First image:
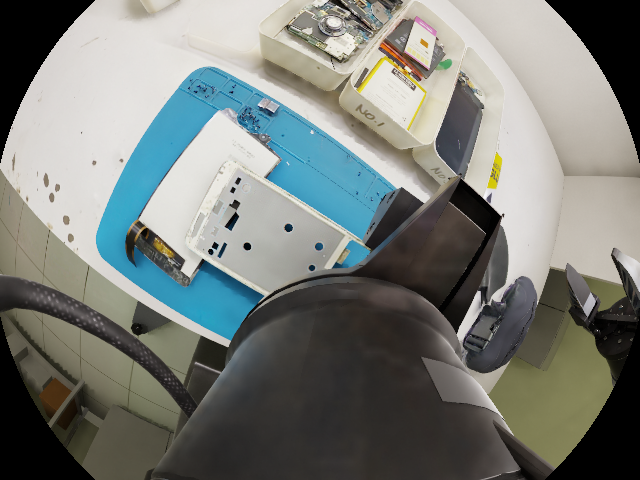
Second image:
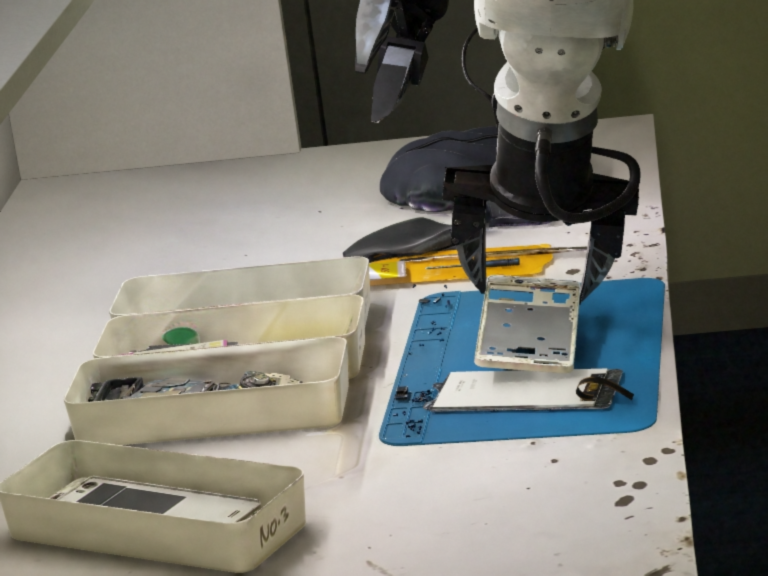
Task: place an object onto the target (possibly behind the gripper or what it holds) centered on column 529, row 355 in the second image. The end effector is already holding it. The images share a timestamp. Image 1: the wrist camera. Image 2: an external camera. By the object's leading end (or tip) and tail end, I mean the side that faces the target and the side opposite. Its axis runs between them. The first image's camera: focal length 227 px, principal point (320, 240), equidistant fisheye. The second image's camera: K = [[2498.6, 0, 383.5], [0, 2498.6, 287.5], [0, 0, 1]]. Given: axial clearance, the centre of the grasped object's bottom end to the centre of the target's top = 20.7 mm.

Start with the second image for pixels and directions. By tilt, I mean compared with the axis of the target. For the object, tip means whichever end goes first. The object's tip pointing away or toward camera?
away

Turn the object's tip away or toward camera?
toward

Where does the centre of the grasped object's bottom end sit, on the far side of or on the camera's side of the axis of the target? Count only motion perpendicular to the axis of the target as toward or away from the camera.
Far side

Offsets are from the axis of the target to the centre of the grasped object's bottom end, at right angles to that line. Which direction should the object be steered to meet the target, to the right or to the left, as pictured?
It should be steered to the left.

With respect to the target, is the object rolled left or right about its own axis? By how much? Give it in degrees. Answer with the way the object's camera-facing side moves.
Right, 1°

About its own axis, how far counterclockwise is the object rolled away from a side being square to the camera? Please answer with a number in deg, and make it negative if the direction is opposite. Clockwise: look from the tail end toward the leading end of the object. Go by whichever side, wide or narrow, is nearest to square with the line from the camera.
-2
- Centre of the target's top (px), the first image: (274, 240)
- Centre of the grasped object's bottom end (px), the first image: (288, 253)
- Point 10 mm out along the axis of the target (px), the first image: (275, 242)
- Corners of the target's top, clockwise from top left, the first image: (202, 60), (444, 233), (349, 383), (91, 249)
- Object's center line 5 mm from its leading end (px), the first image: (287, 255)
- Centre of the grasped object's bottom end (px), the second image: (529, 325)
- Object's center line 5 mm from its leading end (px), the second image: (529, 319)
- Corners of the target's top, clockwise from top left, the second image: (421, 293), (665, 276), (657, 429), (374, 446)
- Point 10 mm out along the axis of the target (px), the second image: (528, 343)
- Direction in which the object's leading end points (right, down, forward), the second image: [-0.03, 0.90, 0.44]
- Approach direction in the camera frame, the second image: [0.12, 0.93, 0.34]
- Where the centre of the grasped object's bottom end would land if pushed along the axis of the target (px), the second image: (531, 350)
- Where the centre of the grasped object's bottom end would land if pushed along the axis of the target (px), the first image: (284, 248)
